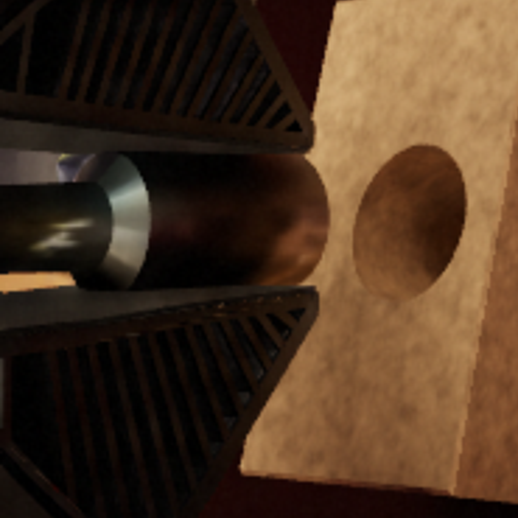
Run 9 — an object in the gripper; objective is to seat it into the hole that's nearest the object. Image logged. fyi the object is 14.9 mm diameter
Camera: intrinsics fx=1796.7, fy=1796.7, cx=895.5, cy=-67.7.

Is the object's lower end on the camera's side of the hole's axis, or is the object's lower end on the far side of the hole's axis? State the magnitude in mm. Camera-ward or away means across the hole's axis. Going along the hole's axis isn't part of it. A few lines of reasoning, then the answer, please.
Leading end at (285, 220), hole at (408, 222)
Gap along the axis ≈ 12.3 mm
Pushed straight in, it lands at (370, 240)
Its miss has a component of 31.1 px away from the camera
Scale that way ≈ 5.75 px/mm
Offset = 31.1 / 5.75 = 5.4 mm
=> far side, 5.4 mm
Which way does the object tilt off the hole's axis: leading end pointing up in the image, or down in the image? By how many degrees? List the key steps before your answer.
Leading end at (285, 220)
30 mm back along its center line: (26, 228)
If it were straight, that would be at (38, 160)
The difference has a component of 69.2 px down in the image
At about 10.64 px/mm, that's 69.2 / 10.64 = 6.5 mm
Its rear end leans asin(6.5 / 30) = 13° that way, so its leading end points up in the image
=> up, 13°
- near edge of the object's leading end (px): (328, 231)
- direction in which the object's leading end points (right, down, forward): [0.56, 0.10, 0.82]
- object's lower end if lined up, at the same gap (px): (324, 200)
